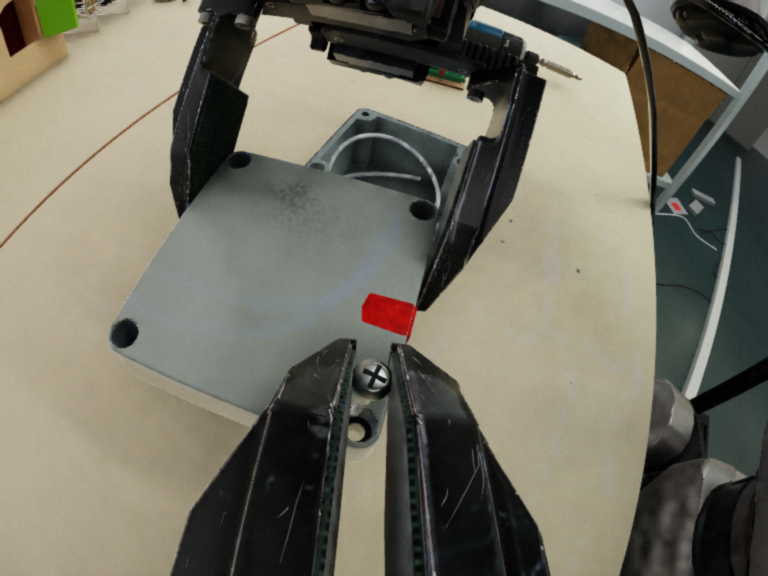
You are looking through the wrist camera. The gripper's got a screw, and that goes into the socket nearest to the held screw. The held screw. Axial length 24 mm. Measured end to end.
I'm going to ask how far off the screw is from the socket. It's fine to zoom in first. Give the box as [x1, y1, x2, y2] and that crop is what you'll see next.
[290, 350, 410, 470]
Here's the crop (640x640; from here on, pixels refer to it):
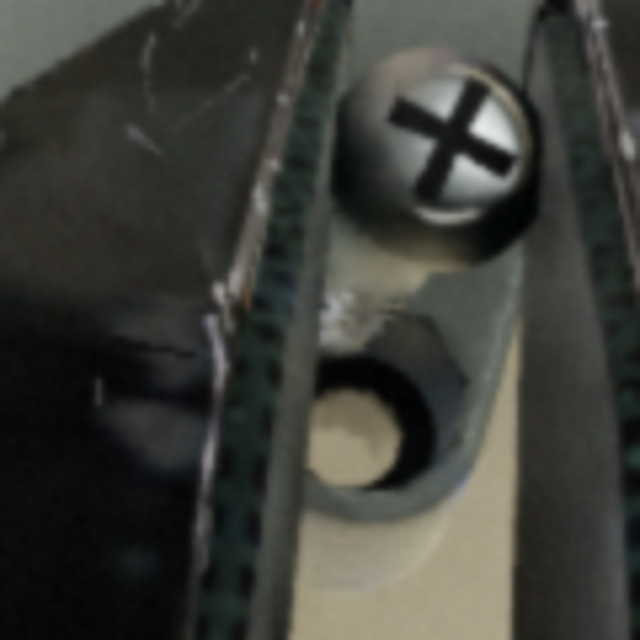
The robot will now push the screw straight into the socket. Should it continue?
Not yet. Swing the screw's tail end 4° left, pivoting on its leading end. Shift the screw 2 mm right and 3 mm toward the bottom of the picture. Then push it straight in.
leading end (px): x=328, y=315
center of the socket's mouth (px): x=364, y=396
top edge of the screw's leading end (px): x=329, y=265
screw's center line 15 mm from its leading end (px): x=397, y=217
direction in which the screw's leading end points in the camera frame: [-0.23, 0.50, 0.83]
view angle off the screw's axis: 16°
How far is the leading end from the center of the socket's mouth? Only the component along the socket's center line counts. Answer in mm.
Unclear when looking along the axis: probably 0 to 7 mm. A look from the side would settle it.
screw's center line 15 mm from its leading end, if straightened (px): x=367, y=207
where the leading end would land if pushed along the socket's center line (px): x=324, y=324
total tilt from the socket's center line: 4°
